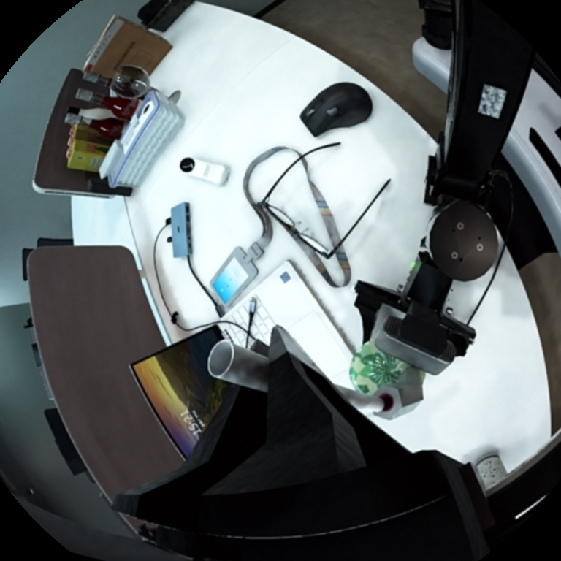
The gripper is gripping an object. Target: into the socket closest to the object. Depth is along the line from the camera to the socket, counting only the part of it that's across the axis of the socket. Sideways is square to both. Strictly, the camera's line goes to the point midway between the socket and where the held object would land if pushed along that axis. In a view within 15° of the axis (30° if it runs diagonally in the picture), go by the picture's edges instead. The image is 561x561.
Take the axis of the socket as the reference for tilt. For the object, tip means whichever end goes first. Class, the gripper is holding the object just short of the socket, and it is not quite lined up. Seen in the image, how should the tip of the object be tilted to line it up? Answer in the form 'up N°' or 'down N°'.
up 7°

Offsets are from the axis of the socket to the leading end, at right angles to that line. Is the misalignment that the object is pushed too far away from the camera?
Yes

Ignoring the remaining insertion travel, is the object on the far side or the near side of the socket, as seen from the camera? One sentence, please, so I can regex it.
It is on the far side.

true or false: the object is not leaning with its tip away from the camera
false

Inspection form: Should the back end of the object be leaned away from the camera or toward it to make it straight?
The back end should be leaned 13° away from the camera.
